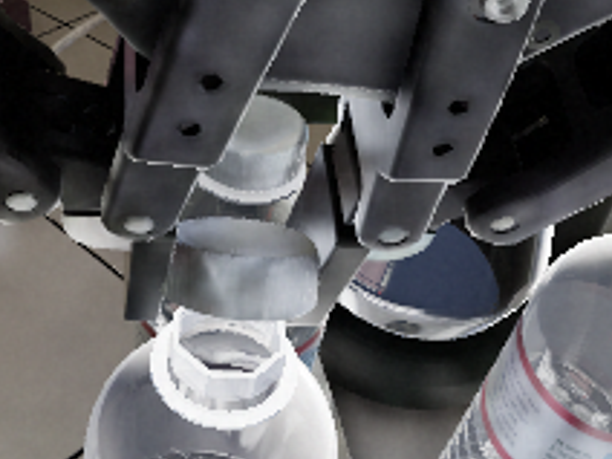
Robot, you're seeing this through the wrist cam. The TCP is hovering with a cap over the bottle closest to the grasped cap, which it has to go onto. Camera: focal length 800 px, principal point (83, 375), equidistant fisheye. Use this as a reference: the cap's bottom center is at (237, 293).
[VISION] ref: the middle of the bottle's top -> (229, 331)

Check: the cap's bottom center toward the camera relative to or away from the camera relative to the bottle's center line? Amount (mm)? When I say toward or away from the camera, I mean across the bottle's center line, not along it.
toward, 0.5 mm
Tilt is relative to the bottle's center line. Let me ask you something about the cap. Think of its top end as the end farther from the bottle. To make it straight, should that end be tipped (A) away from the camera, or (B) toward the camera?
B
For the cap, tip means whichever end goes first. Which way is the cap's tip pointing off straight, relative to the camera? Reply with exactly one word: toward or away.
toward
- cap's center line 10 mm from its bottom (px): (242, 242)
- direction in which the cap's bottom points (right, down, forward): [-0.02, 0.90, 0.43]
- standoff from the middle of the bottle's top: 12.1 mm
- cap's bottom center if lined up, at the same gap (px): (235, 291)
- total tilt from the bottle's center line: 29 degrees
